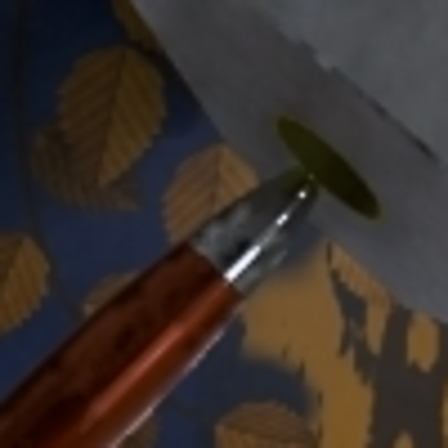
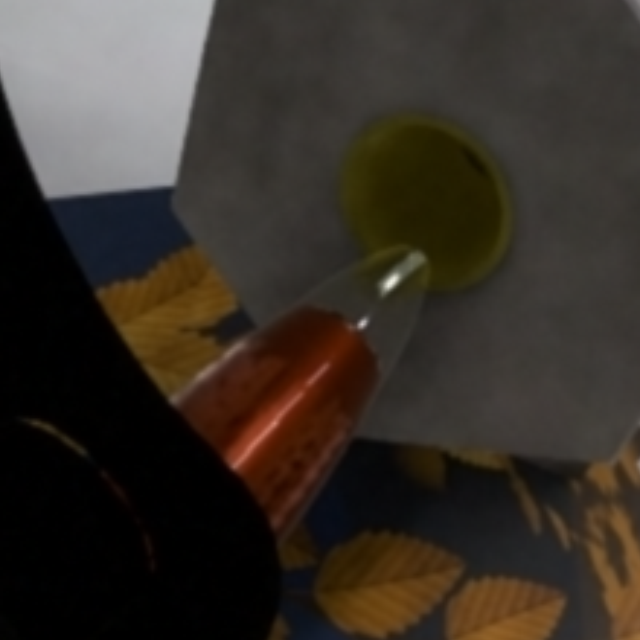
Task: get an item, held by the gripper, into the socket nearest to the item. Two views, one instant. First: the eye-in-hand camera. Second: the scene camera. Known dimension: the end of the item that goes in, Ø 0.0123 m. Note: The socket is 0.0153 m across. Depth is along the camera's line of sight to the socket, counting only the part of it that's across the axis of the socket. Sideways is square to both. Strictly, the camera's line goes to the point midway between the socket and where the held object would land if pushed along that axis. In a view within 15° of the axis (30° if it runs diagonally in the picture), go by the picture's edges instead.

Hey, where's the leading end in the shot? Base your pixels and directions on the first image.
x=310, y=175
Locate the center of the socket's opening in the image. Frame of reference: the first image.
x=327, y=168
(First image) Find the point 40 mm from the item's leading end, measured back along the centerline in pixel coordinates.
x=60, y=418
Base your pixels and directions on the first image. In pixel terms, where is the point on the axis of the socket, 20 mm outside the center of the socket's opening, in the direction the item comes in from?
x=203, y=299
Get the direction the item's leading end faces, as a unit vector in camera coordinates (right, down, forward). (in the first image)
[0.70, -0.70, -0.14]
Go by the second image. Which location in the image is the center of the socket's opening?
x=422, y=205
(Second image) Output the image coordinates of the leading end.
x=412, y=260
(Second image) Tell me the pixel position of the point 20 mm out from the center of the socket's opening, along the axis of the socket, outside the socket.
x=306, y=300
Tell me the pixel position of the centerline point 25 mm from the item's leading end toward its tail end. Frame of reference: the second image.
x=258, y=431
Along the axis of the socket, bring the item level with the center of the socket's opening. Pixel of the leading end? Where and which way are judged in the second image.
x=415, y=258
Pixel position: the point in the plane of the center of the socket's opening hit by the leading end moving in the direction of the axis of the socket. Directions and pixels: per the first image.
x=314, y=171
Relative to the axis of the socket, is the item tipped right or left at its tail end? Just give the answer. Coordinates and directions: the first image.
left
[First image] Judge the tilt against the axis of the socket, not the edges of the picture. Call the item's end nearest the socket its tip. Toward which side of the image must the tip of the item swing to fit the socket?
Left
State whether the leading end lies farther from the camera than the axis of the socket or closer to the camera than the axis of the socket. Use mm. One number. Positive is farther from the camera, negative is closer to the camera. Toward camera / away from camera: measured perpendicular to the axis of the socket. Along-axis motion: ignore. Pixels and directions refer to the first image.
5.4
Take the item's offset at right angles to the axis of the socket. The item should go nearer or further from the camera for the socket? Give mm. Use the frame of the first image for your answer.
Nearer, 5.4 mm.
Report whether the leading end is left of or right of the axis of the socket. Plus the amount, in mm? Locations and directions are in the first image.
left, 0.8 mm
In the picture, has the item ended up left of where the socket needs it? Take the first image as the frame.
Yes
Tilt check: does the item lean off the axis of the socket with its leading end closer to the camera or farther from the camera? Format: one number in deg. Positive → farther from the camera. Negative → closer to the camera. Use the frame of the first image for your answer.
-8
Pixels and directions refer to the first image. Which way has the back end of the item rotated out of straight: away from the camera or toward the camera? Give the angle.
Away from the camera, 8°
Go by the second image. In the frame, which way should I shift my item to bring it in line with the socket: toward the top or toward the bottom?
top
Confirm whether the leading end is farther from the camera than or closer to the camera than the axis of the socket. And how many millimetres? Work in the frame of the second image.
farther, 4.5 mm
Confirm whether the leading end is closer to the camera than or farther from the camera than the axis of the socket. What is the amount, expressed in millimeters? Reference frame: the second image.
farther, 4.5 mm
